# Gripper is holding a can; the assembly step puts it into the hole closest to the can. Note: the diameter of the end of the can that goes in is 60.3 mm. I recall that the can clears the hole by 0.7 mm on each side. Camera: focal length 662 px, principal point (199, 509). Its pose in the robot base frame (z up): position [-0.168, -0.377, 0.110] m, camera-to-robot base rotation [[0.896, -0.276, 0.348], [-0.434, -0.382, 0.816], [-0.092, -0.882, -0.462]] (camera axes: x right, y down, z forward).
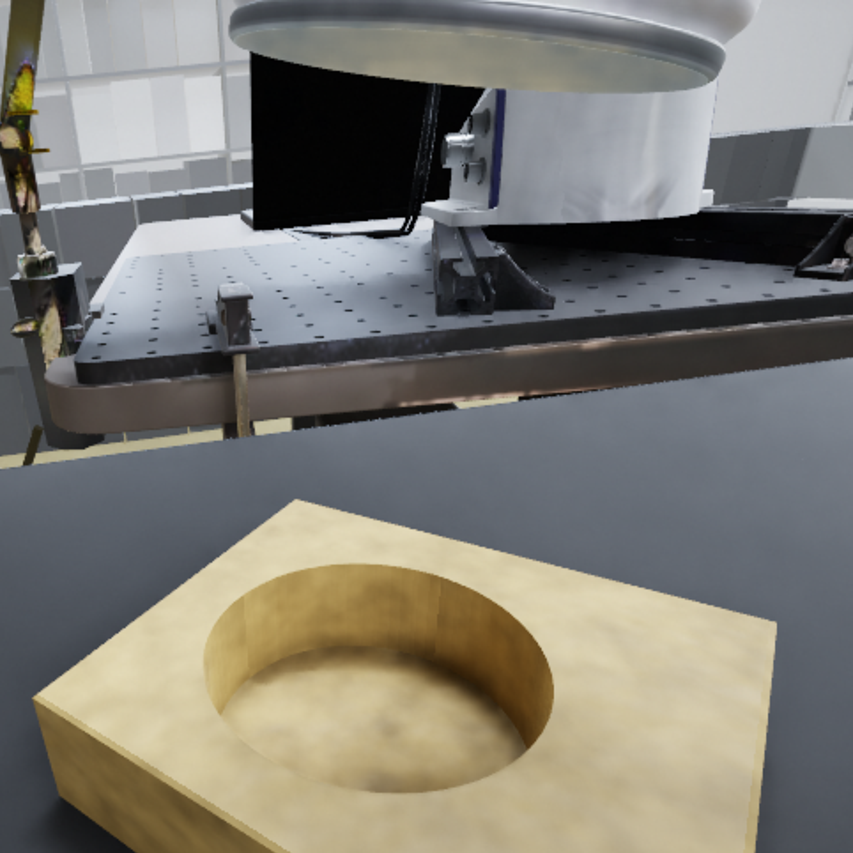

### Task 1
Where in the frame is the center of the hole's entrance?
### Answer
(367, 653)
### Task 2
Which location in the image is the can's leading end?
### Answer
(452, 66)
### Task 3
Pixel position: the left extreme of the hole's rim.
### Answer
(208, 635)
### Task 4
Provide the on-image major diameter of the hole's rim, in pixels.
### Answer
352
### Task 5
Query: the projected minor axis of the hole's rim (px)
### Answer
226
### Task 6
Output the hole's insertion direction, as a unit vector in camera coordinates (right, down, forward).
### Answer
[0.09, 0.88, 0.46]
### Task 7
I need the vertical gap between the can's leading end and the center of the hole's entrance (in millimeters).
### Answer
91.4
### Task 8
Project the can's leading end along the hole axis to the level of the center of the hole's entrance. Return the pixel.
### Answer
(412, 631)
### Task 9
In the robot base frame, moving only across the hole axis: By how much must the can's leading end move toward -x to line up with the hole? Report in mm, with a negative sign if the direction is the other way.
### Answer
11.1
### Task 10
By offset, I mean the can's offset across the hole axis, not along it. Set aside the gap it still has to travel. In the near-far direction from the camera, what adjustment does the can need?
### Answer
Move it nearer the camera.
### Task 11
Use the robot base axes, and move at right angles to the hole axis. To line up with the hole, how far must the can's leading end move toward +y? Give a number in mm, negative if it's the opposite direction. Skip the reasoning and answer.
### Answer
-0.6
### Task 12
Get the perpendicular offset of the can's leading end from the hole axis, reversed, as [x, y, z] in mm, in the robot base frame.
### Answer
[-11.1, -0.6, 0.0]
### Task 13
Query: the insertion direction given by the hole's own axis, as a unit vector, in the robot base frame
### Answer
[0.00, 0.00, -1.00]
